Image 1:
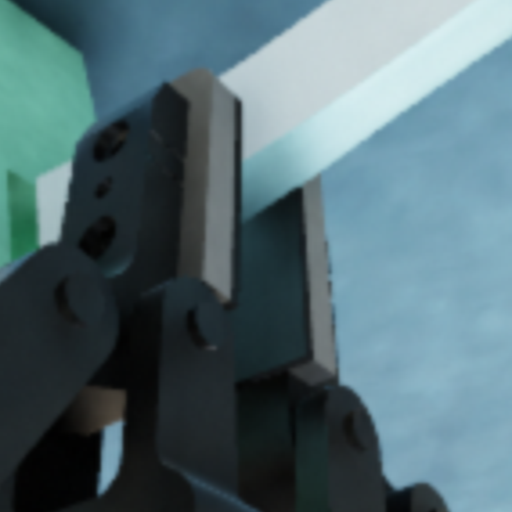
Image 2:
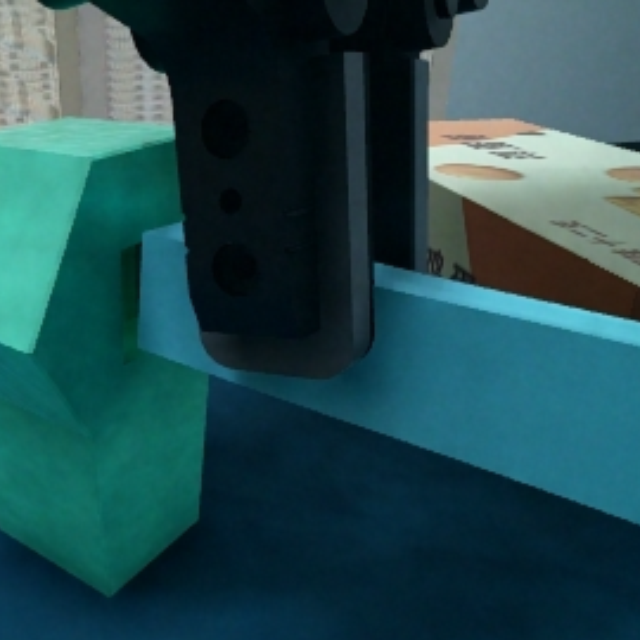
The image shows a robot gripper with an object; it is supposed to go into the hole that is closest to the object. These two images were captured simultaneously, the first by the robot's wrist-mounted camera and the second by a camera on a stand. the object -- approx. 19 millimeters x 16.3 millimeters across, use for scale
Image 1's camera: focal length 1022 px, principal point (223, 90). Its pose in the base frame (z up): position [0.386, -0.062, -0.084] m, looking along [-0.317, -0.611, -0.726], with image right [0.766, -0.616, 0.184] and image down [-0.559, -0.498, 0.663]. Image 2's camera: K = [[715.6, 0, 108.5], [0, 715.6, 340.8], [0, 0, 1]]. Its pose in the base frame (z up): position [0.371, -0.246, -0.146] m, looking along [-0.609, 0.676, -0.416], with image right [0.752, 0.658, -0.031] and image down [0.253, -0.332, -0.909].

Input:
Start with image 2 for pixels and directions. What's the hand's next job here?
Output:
Twist the object 4 degrees counterclockwise, as seen from its tail end. Shift the object 2.9 mm toward the bottom of the picture and 2.5 mm to the far side. Then push it straight in.
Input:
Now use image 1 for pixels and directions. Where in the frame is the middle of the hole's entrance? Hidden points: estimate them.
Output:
(50, 239)
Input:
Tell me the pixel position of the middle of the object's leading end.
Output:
(76, 246)
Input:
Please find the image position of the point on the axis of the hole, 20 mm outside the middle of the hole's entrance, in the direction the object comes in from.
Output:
(144, 171)
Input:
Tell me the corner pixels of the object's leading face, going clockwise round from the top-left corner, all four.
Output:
(36, 178), (107, 226), (116, 316), (40, 269)
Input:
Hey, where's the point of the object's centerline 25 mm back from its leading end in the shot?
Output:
(199, 158)
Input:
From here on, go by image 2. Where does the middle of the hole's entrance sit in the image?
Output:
(155, 294)
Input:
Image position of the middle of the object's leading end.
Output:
(171, 280)
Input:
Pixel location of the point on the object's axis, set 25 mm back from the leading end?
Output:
(310, 320)
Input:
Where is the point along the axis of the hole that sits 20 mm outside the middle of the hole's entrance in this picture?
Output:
(258, 321)
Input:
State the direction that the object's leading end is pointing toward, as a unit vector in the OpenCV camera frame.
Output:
[-0.74, -0.28, 0.61]
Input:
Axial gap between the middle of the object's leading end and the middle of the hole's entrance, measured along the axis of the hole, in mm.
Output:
4.2 mm
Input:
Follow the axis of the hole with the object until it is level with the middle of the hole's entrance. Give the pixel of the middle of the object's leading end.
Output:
(151, 275)
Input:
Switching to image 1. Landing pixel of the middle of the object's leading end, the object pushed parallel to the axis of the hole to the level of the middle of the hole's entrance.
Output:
(56, 260)
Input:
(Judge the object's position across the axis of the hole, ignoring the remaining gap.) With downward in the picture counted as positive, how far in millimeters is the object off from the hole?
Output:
+3.2 mm
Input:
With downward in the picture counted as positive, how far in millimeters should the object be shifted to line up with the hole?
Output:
-3.2 mm
